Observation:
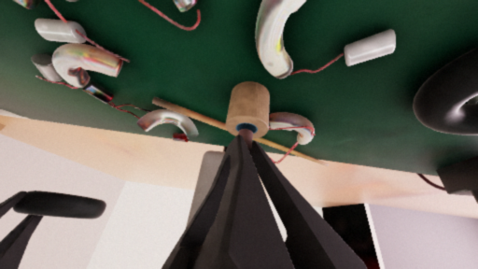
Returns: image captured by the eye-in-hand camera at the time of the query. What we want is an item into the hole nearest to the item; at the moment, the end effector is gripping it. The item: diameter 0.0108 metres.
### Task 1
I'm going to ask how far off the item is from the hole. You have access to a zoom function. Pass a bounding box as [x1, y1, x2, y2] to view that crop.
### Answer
[200, 90, 300, 190]
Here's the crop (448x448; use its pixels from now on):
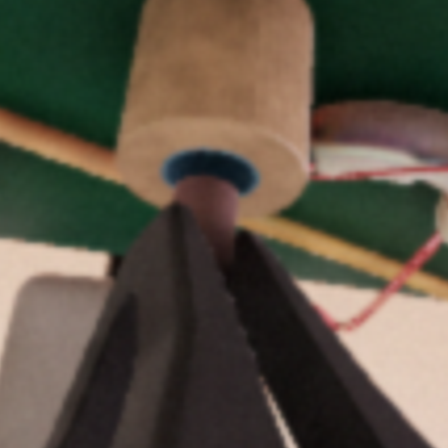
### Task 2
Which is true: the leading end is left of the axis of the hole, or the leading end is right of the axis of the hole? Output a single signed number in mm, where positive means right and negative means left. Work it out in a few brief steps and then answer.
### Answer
Leading end at (206, 191), hole at (209, 176)
Gap along the axis ≈ 2.7 mm
Pushed straight in, it lands at (208, 177)
Its miss has a component of 1.4 px left
Scale that way ≈ 6.1 px/mm
Offset = 1.4 / 6.1 = 0.2 mm
=> -0.2
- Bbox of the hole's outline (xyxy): [165, 150, 255, 198]
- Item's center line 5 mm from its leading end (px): (202, 217)
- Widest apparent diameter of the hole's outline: 91 px
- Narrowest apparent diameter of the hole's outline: 47 px
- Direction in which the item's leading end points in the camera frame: [0.15, -0.82, 0.55]
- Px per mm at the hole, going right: 6.1
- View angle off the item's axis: 56°
